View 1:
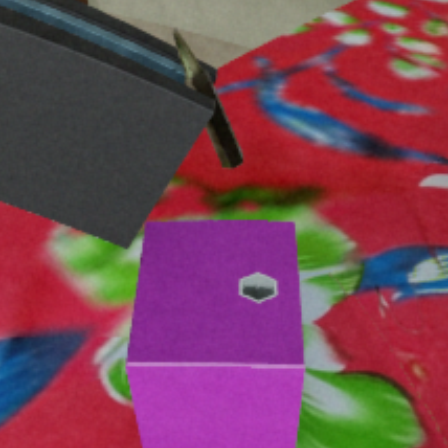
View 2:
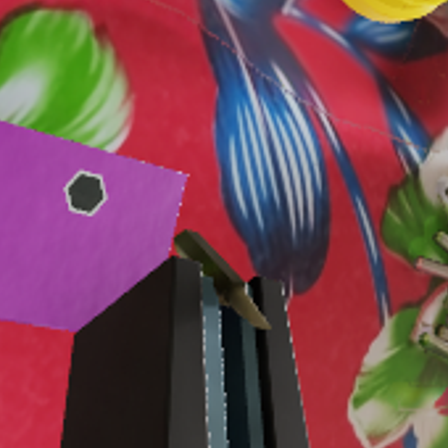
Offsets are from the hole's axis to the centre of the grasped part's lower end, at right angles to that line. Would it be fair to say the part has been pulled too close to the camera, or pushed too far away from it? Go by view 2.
pushed
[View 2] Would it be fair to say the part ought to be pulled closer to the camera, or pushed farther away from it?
pulled
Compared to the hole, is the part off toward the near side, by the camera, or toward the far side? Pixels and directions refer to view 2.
Toward the far side, 2.2 mm.
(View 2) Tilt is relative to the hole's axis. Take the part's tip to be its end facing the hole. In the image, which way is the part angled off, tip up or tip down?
Tip up
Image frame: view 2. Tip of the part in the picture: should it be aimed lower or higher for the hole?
lower
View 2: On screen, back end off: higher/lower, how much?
Lower, 18°
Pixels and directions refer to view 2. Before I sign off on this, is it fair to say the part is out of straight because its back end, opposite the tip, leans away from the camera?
No
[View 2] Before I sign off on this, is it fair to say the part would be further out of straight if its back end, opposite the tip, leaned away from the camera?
No
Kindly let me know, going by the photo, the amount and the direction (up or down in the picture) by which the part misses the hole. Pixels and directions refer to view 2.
Down, 4.1 mm
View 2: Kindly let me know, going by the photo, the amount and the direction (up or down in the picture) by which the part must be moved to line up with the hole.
Up, 4.1 mm
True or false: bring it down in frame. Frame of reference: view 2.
False
